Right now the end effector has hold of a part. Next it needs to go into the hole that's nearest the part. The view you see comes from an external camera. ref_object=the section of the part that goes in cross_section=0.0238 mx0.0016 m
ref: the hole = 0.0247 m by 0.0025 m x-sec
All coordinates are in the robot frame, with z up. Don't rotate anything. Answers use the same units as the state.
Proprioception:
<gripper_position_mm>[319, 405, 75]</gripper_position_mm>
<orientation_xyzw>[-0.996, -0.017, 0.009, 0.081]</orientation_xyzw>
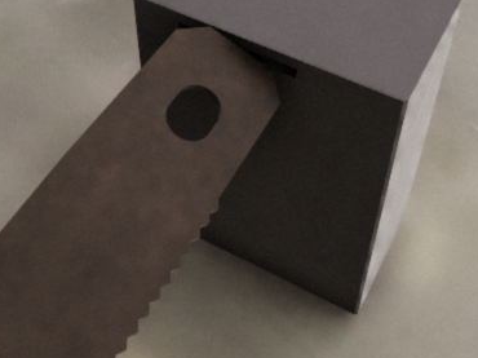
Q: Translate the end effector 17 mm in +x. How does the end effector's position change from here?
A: [17, 0, 0]
